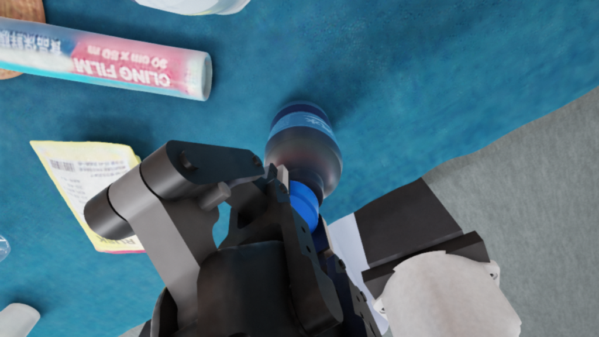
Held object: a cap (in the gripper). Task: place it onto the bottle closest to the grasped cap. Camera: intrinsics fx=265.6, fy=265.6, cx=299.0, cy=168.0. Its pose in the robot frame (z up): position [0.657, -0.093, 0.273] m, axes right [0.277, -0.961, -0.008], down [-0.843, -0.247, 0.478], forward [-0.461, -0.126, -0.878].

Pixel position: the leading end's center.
[291, 204]
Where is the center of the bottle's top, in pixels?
[301, 199]
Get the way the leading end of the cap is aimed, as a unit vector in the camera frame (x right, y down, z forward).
[0.05, -0.40, 0.91]
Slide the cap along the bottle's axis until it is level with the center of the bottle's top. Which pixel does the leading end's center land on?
[291, 201]
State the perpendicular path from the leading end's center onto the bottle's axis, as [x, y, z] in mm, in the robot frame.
[3.3, -5.4, 0.0]
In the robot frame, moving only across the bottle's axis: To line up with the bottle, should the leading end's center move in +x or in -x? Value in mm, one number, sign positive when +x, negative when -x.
3.3
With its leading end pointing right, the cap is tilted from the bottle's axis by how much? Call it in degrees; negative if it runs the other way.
3
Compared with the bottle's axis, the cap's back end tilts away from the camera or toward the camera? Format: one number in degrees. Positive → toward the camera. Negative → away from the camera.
5
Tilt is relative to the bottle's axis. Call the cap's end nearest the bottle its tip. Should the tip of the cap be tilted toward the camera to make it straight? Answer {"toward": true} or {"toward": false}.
{"toward": true}
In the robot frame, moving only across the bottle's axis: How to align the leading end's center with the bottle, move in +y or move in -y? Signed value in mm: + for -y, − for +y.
5.4
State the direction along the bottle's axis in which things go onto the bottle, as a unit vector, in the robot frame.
[0.00, 0.00, -1.00]
